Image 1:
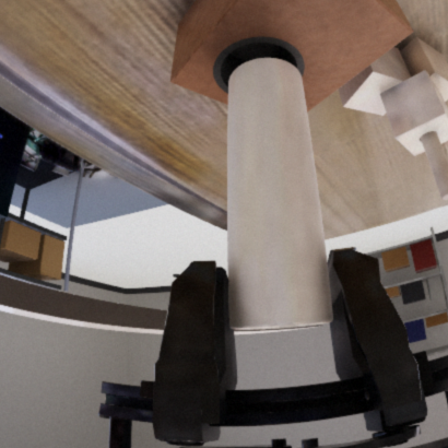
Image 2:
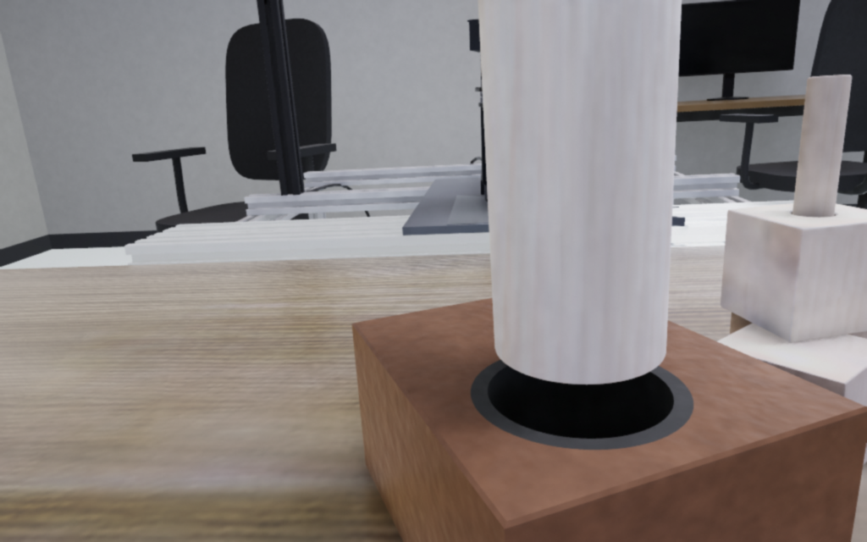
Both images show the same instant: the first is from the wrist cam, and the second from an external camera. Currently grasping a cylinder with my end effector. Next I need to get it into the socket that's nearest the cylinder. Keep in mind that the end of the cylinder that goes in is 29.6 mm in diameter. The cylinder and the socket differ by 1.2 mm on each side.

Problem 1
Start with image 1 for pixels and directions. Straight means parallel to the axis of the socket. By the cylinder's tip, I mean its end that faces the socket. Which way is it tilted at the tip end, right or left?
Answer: right
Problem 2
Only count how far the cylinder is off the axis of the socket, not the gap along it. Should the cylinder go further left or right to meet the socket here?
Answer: left
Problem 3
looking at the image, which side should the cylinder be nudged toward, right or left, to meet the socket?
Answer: left
